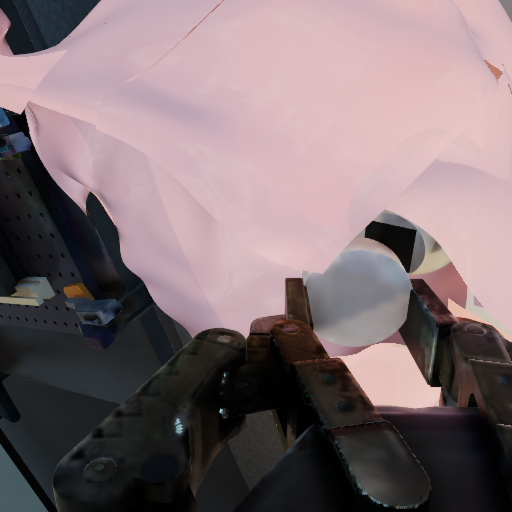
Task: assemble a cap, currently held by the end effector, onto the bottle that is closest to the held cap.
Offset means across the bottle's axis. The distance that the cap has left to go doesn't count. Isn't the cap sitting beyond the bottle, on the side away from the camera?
Yes
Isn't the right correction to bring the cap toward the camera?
Yes
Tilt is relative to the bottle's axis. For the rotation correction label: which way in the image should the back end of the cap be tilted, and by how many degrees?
Left, 21°
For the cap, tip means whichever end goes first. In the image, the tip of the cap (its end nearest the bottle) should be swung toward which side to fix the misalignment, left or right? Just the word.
right
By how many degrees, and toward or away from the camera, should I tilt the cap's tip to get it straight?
19 degrees, toward the camera.
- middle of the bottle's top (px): x=387, y=246
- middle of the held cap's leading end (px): x=352, y=285
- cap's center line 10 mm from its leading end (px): x=355, y=297
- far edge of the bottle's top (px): x=371, y=271
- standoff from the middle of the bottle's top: 33 mm
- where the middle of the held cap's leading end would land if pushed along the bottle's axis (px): x=378, y=246
